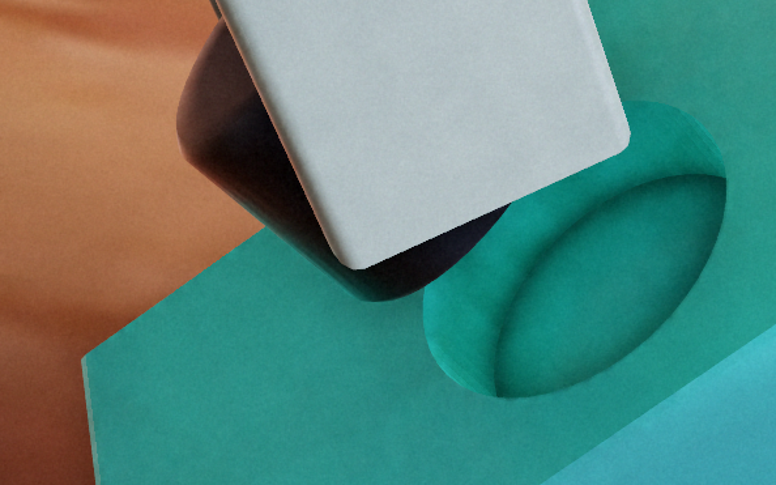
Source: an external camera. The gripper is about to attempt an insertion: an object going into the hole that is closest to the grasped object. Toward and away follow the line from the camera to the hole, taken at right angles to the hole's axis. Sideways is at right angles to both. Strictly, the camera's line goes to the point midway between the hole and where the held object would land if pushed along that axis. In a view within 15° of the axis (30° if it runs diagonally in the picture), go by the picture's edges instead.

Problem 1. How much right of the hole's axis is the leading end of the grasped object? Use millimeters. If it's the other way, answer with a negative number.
-2.0
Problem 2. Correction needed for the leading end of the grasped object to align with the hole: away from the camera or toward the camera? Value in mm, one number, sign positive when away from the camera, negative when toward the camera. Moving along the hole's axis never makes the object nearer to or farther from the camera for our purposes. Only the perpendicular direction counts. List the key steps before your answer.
Leading end at x=455, y=157, hole at x=570, y=243
Gap along the axis ≈ 15.6 mm
Pushed straight in, it lands at x=555, y=260
Its miss has a component of 2.7 px toward the camera
Scale that way ≈ 7.15 px/mm
Offset = 2.7 / 7.15 = 0.4 mm
=> 0.4
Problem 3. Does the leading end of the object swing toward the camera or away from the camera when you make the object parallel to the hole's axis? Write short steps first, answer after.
If it were straight, the object would be seen about 55° from end-on
It's seen about 67° from end-on
Its tail end leans 67 - 55 = 12° away from the camera, so its leading end points toward the camera
=> away
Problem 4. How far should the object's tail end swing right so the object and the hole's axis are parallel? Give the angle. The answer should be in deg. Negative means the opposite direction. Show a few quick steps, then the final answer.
Leading end at x=455, y=157
10 mm back along its center line: x=362, y=90
If it were straight, that would be at x=383, y=84
The difference has a component of 19.8 px left
At about 12.45 px/mm, that's 19.8 / 12.45 = 1.6 mm
Its tail end leans asin(1.6 / 10) = 9° that way, so its leading end points right
=> 9
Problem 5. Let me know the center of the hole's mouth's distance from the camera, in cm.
17.1 cm
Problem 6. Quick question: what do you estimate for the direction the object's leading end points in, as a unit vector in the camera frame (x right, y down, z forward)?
[0.67, 0.52, 0.53]
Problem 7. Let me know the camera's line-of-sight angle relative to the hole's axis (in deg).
50°
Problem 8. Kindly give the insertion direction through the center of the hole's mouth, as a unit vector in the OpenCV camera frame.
[0.47, 0.55, 0.69]
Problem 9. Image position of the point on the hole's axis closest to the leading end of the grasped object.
x=470, y=139
